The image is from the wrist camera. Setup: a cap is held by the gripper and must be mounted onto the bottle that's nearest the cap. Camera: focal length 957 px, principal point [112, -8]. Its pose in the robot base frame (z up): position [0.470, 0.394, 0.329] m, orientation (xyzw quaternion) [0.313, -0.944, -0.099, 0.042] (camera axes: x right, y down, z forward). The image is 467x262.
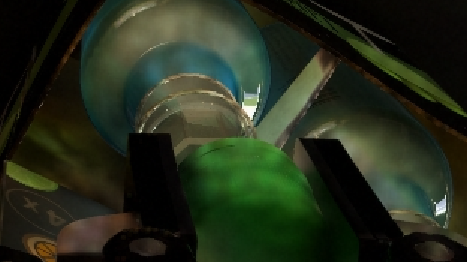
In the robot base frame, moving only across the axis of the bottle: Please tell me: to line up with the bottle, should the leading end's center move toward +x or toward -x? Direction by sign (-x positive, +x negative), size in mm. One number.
-2.3

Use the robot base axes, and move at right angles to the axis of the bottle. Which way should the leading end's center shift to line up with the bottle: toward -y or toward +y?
+y

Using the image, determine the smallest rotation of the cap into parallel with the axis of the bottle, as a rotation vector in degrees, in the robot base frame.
[3, 4, 0]

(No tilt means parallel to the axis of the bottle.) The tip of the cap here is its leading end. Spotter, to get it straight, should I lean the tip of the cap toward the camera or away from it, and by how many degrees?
Away from the camera, 5°

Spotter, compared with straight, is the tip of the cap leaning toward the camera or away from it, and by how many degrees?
Toward the camera, 5°

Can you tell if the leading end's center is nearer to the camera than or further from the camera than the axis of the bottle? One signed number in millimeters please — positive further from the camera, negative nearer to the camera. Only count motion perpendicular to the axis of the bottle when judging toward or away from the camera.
-0.3

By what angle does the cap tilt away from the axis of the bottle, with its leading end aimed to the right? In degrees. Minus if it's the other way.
0

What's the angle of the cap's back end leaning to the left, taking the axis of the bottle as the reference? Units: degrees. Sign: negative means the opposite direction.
0

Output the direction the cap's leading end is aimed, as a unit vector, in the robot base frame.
[0.07, -0.05, -1.00]

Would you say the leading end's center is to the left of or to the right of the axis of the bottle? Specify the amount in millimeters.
right, 4.2 mm

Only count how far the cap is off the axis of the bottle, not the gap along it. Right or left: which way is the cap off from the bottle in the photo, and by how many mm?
Right, 4.2 mm

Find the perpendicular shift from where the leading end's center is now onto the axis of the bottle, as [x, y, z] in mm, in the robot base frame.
[2.3, 3.6, 0.0]

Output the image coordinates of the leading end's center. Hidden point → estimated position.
[234, 202]

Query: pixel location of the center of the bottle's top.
[205, 187]

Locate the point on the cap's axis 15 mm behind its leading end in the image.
[250, 249]

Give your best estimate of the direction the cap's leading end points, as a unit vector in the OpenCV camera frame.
[-0.04, -0.29, 0.96]

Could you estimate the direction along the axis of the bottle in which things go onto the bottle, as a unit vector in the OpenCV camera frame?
[-0.02, -0.21, 0.98]

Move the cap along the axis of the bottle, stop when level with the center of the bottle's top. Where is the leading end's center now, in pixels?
[227, 179]
